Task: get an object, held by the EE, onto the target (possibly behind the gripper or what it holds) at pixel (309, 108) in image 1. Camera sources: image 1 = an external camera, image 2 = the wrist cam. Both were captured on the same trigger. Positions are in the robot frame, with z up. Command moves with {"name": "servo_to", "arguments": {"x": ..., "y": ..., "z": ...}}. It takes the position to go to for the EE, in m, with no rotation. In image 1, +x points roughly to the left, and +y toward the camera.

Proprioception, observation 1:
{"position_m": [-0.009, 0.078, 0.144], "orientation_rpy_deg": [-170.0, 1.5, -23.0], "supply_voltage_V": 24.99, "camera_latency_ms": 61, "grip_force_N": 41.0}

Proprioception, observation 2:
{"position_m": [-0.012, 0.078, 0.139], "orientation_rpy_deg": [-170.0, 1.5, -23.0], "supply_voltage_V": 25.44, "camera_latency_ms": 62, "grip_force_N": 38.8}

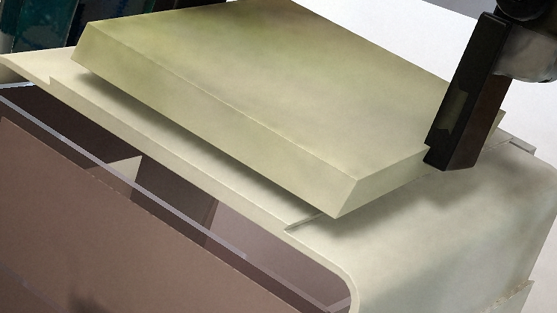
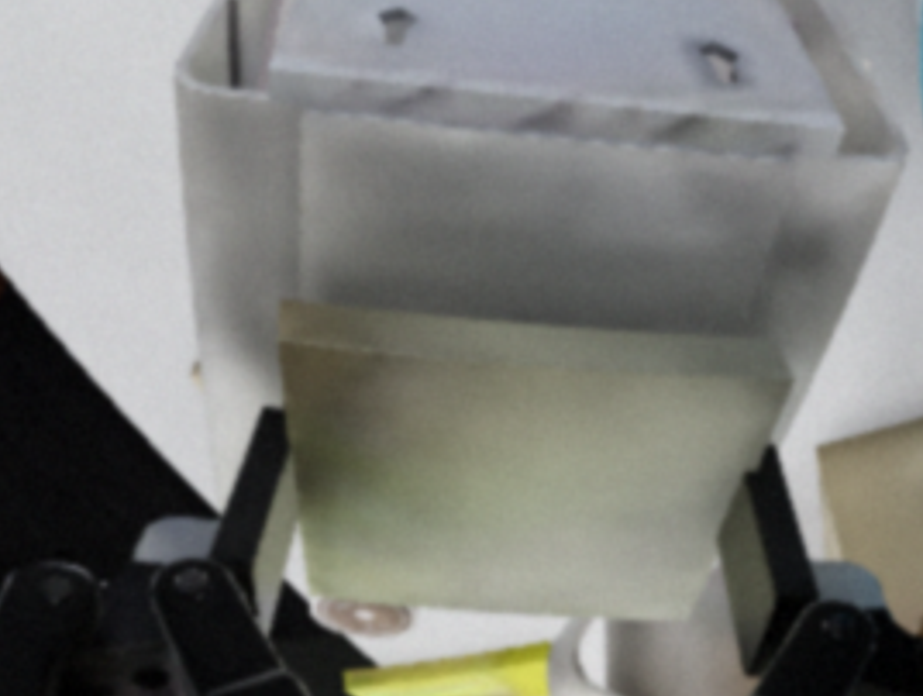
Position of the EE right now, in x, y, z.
[-0.012, 0.078, 0.139]
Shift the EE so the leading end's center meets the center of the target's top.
{"name": "servo_to", "arguments": {"x": -0.015, "y": 0.065, "z": 0.134}}
